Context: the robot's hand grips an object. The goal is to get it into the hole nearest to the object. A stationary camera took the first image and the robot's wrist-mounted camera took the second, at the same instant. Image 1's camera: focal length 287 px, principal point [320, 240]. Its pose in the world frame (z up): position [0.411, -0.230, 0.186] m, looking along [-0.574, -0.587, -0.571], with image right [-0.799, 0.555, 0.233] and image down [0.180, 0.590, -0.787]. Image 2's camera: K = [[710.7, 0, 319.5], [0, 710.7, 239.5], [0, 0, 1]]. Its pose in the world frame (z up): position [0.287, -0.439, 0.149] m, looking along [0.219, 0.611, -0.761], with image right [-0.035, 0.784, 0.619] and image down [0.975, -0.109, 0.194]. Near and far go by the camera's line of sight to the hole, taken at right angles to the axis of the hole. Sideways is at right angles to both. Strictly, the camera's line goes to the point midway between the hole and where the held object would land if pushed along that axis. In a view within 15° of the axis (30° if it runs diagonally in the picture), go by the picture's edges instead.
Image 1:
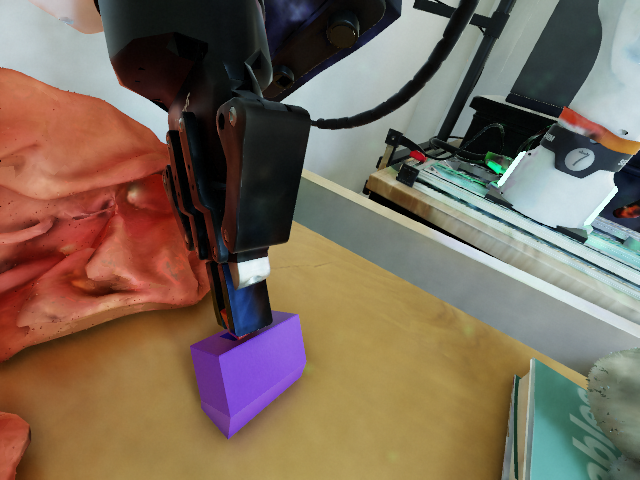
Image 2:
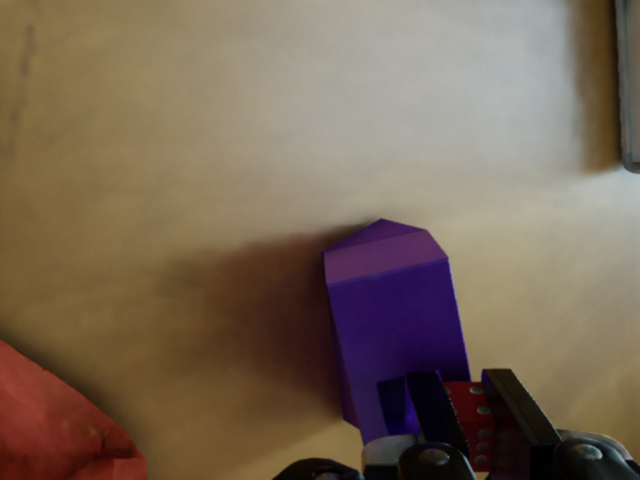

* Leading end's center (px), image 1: [245, 329]
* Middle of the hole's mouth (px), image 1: [238, 332]
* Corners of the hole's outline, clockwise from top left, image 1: [218, 336], [241, 325], [257, 329], [234, 341]
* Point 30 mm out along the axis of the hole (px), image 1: [228, 281]
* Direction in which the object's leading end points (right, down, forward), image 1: [0.30, 0.93, 0.22]
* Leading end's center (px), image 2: [453, 406]
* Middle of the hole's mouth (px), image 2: [413, 404]
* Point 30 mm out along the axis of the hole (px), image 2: [434, 470]
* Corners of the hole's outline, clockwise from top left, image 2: [375, 381], [439, 368], [450, 426], [388, 439]
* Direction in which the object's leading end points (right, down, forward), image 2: [-0.02, -0.41, 0.91]
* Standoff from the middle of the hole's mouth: 0.0037 m
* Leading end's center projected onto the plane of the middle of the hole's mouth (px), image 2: [450, 399]
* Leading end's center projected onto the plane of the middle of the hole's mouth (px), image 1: [247, 335]
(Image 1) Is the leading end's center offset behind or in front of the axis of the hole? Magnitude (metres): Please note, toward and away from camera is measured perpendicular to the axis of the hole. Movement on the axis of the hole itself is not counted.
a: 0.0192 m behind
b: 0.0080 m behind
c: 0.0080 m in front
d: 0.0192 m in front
c
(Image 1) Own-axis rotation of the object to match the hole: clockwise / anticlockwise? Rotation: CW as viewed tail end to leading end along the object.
Anticlockwise
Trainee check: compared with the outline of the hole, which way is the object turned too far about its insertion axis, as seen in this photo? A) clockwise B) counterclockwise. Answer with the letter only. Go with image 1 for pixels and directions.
A
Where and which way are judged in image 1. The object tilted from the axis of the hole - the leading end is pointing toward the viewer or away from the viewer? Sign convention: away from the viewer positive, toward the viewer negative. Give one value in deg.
5
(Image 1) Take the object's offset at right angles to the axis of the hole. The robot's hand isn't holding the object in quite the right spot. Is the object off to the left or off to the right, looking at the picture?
It's off to the right.
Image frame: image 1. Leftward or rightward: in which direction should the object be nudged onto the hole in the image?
Leftward
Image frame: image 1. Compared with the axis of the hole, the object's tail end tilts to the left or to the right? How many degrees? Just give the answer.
11 degrees left
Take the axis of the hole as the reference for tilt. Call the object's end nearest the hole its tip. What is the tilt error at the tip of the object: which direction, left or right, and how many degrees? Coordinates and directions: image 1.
Right, 11°
